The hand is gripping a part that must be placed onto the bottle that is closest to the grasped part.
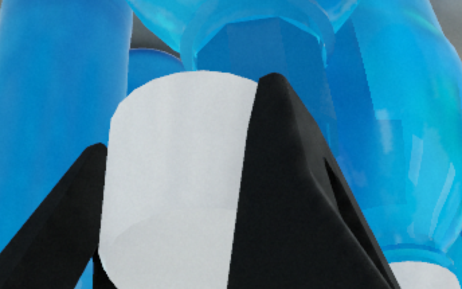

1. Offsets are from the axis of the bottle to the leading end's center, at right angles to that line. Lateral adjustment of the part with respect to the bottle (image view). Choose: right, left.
Right
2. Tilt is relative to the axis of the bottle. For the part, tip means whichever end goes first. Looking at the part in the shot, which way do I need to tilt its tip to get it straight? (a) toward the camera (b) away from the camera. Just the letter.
a
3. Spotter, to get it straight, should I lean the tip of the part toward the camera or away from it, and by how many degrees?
Toward the camera, 2°
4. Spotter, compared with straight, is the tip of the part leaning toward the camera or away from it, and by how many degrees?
Away from the camera, 2°
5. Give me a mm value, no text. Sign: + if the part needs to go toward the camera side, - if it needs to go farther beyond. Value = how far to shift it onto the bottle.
-9.4
